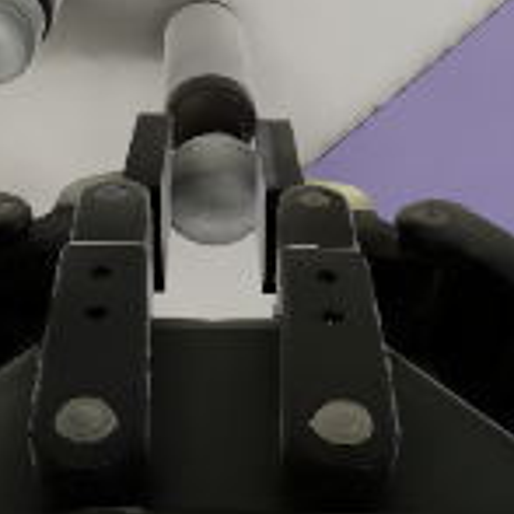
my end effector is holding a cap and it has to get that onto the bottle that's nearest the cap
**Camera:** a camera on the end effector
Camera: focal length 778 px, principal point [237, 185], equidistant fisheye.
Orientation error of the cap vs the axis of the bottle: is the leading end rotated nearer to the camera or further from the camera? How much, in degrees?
2 degrees nearer
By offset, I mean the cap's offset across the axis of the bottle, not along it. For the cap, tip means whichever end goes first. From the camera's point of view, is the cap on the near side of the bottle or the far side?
The near side.
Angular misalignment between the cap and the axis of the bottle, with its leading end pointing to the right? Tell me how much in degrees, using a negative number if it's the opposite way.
3
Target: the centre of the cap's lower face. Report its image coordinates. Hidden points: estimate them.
[215, 172]
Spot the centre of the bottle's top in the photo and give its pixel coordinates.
[211, 146]
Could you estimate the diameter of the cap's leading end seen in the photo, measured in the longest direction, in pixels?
95
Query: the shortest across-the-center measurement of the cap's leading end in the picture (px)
76
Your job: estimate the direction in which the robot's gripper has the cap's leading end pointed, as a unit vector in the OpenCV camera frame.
[-0.01, -0.61, 0.79]
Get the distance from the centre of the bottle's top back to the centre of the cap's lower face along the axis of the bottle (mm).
14.3
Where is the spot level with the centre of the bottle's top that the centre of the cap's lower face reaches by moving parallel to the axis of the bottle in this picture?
[212, 139]
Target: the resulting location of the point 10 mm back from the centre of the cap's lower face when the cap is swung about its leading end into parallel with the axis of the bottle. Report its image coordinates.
[217, 199]
